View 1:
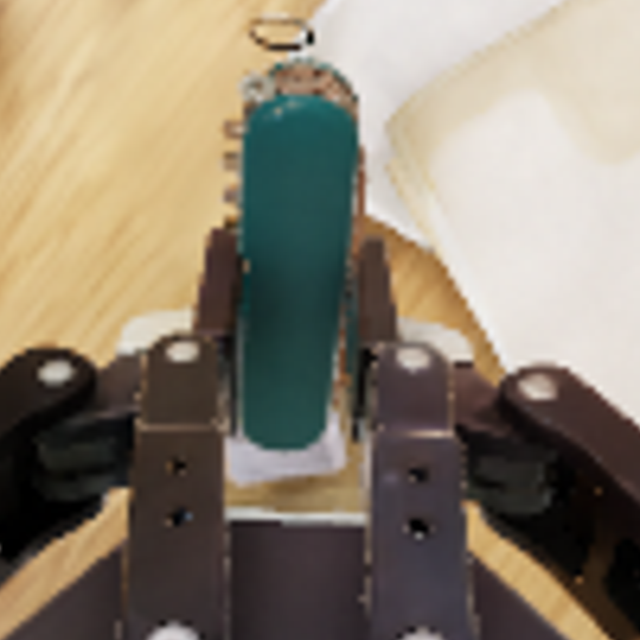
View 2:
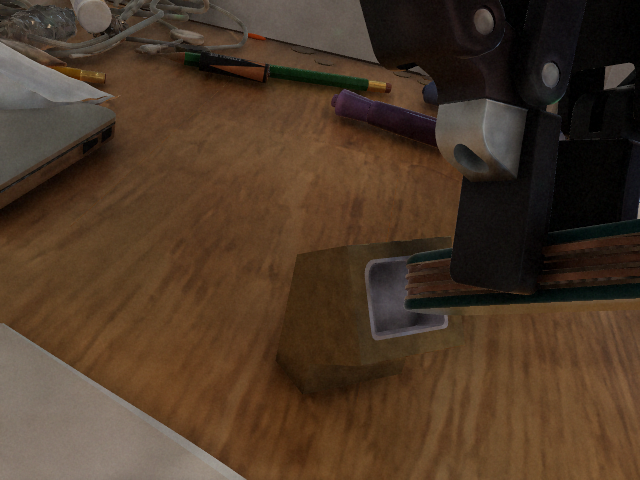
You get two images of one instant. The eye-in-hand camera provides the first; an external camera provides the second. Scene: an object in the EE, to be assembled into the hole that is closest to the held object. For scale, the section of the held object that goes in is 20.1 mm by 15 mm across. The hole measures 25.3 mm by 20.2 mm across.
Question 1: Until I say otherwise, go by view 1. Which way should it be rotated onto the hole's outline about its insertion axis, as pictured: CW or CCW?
CCW
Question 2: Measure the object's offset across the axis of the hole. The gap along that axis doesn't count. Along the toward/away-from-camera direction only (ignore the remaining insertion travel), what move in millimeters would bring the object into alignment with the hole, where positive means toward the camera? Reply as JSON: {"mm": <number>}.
{"mm": -2.0}
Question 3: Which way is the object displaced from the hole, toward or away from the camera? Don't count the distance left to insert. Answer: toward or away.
toward
